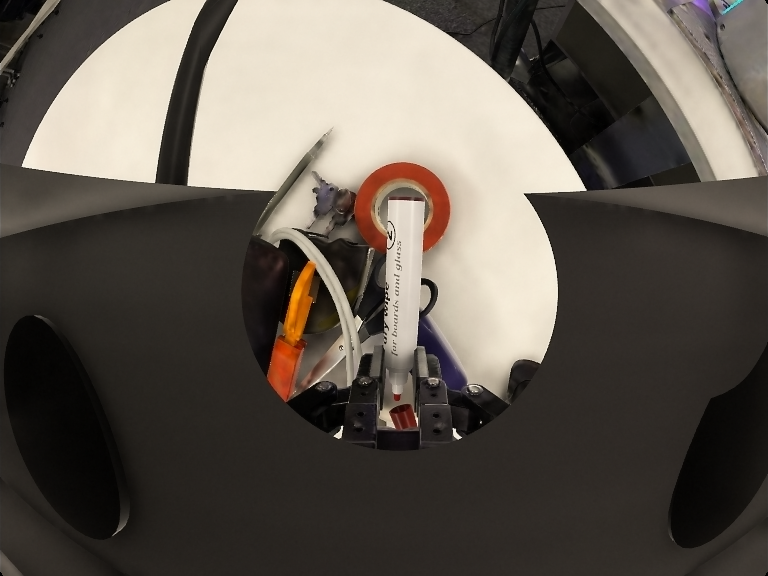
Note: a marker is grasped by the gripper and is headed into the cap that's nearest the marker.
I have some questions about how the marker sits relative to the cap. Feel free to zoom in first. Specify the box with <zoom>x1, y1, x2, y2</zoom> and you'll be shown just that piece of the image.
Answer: <zoom>340, 350, 440, 450</zoom>
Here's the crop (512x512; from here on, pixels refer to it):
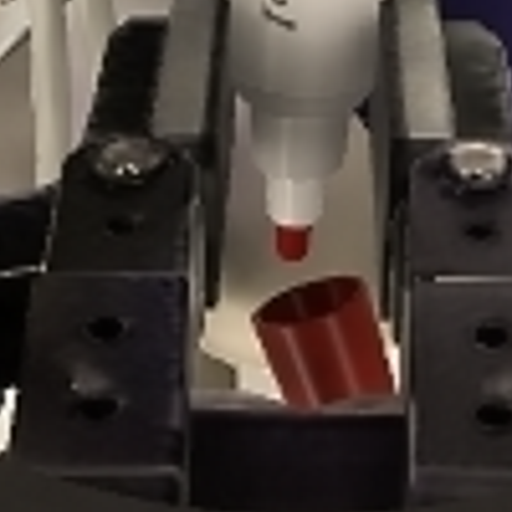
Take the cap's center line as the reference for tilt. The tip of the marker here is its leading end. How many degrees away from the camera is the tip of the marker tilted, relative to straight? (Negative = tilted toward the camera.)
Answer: 18°
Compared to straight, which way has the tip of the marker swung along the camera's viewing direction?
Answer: Away from the camera
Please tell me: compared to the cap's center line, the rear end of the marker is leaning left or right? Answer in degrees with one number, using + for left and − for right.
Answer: -18
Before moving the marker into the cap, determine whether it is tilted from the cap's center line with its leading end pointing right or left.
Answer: Left
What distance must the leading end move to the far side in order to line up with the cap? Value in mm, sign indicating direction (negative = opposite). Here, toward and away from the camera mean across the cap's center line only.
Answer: 1.9
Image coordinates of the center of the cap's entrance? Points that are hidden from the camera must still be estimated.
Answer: (308, 300)
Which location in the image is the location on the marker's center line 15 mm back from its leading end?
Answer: (298, 150)
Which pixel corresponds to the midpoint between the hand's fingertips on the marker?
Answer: (304, 49)
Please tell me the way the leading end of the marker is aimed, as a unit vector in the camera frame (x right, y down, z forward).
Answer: [-0.03, 0.97, 0.23]
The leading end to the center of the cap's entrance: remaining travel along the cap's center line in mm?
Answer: 6.5 mm
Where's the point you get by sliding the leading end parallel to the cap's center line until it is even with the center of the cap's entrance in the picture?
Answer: (308, 305)
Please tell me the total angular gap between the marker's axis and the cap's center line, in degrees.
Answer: 25
